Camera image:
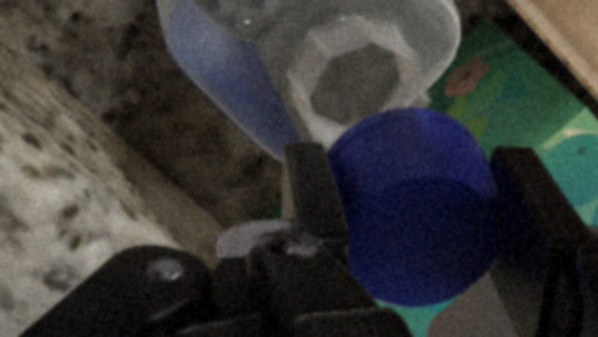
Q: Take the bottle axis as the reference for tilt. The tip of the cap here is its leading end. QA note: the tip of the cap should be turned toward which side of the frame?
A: Left

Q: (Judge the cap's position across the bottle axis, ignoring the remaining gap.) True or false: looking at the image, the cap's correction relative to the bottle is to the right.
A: False

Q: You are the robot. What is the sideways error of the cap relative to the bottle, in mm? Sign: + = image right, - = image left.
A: +3 mm

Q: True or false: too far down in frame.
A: True

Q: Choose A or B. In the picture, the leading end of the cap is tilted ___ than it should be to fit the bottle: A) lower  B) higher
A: B

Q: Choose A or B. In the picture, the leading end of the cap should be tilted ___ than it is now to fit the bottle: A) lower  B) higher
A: A
